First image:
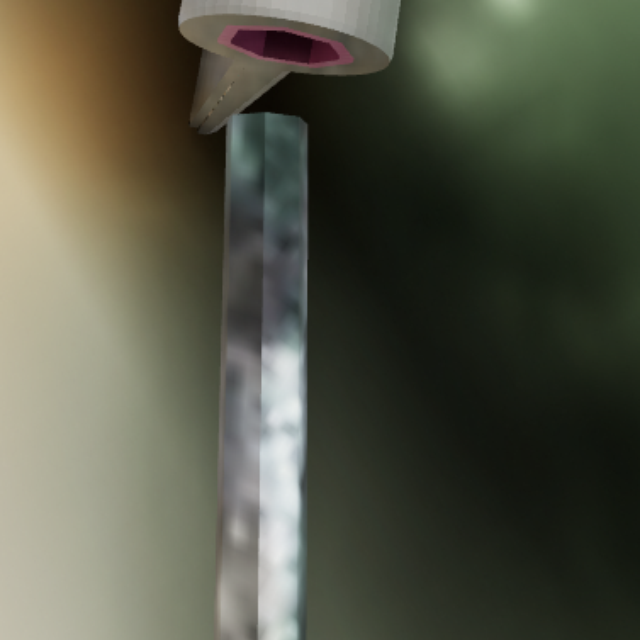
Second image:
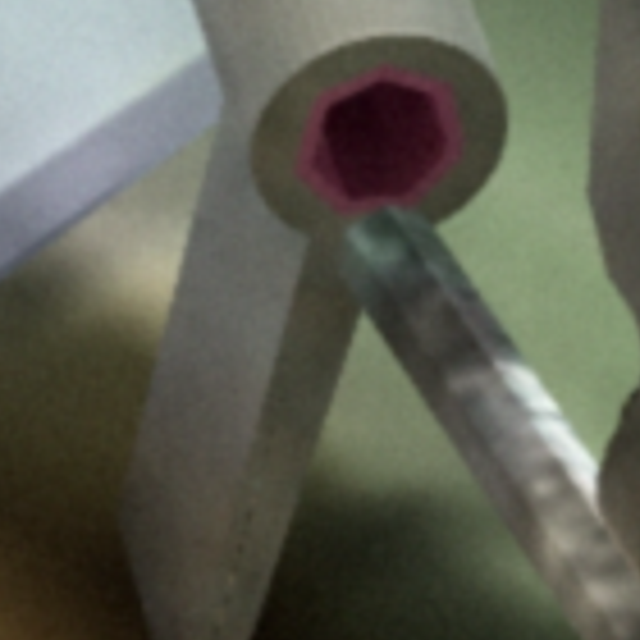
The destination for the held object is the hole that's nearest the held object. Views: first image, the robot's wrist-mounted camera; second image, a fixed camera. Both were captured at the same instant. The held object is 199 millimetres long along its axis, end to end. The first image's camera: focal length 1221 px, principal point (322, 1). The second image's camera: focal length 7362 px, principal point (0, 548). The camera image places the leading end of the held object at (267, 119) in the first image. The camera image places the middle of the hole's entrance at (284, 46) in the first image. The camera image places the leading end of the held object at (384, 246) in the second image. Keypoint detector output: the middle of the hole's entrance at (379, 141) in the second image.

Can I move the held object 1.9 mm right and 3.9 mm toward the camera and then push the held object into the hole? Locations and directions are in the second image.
No. Swing the held object's rear end 8° left and 3° toward the camera, pivoting on its leading end. Then make that move, and slide it straight in.
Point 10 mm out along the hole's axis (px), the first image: (262, 176)
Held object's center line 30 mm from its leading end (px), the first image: (259, 531)
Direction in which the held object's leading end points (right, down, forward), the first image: [0.01, -0.96, 0.27]
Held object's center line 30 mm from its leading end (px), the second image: (564, 548)
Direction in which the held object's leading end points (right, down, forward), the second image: [-0.32, -0.62, 0.72]
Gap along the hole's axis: 5.0 mm
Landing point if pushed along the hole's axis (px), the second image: (367, 197)
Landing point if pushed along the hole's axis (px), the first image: (277, 58)
